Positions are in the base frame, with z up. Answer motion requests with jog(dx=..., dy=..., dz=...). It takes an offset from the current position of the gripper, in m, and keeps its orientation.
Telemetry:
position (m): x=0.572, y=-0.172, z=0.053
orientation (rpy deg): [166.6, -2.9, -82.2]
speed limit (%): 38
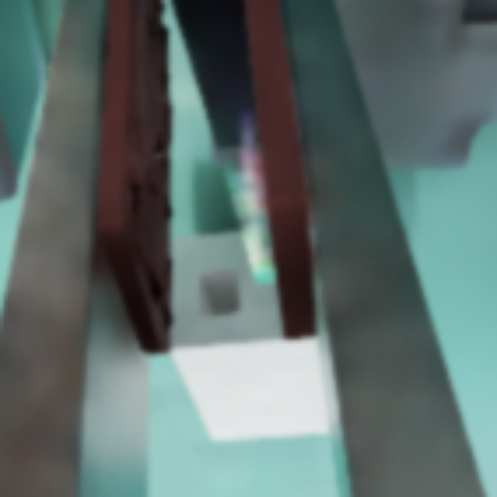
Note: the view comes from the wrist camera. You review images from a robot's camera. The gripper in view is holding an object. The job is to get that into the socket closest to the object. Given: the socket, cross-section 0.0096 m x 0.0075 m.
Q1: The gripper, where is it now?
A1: x=0.572, y=-0.172, z=0.053
